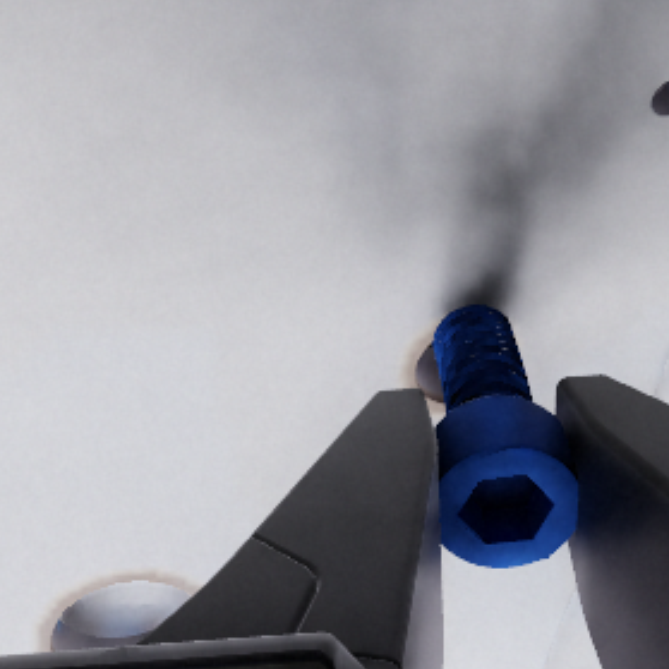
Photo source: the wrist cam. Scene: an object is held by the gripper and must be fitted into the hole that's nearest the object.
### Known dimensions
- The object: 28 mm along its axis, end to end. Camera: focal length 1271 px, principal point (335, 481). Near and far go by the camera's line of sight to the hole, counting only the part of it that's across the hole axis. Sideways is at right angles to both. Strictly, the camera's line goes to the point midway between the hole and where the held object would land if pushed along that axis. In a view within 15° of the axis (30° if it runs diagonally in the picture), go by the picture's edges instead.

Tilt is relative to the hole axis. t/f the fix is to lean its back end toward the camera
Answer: false

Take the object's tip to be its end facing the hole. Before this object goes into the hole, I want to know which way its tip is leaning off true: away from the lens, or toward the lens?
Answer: Away from the lens

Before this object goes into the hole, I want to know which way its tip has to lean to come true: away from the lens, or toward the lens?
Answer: Toward the lens

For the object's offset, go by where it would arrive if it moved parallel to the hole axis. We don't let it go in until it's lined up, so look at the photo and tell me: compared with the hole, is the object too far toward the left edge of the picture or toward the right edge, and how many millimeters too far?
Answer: Toward the right edge, 2.7 mm

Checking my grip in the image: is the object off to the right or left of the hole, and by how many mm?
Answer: Right, 2.7 mm

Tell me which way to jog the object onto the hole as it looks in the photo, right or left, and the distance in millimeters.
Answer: Left, 2.7 millimeters

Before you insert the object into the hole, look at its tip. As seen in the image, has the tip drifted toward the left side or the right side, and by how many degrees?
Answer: The right side, 9 degrees

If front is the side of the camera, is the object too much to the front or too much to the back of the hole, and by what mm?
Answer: Too much to the front, 4.4 mm.

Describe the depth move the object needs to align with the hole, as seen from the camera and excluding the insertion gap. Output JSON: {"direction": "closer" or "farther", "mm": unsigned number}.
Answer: {"direction": "farther", "mm": 4.4}
